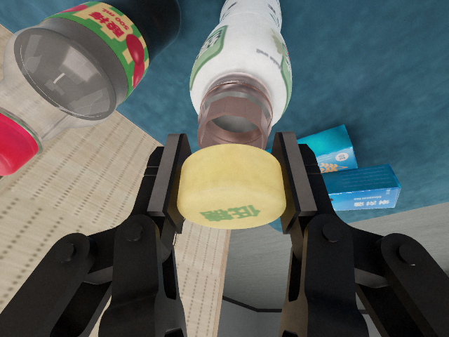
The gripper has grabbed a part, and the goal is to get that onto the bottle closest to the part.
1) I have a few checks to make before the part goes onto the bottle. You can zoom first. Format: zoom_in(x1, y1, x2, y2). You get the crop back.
zoom_in(150, 70, 350, 270)
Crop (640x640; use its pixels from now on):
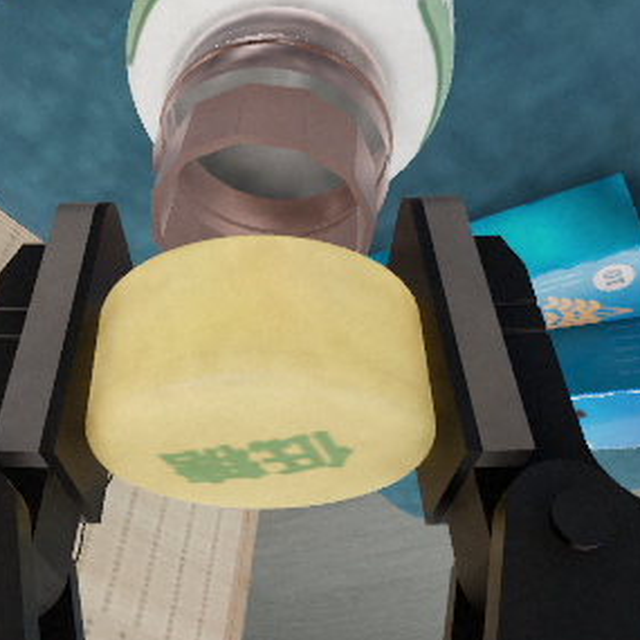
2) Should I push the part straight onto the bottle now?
Not yet. Tilt the part's back end 7° left and 7° closer to the camera, pivoting on its leading end. Shift the part 2.0 mm left and 2.1 mm farther from the camera. Then push it straight on.
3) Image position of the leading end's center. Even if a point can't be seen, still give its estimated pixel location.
(258, 335)
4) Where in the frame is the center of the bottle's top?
(260, 231)
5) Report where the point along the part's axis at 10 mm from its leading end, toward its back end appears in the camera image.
(259, 405)
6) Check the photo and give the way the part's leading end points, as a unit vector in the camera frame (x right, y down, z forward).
[0.01, -0.83, 0.55]
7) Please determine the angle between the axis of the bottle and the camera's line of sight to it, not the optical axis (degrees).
42
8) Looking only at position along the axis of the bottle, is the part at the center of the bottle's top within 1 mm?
No
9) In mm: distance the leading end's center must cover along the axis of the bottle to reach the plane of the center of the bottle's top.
21.9 mm
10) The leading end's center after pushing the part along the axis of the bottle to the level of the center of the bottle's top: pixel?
(274, 223)
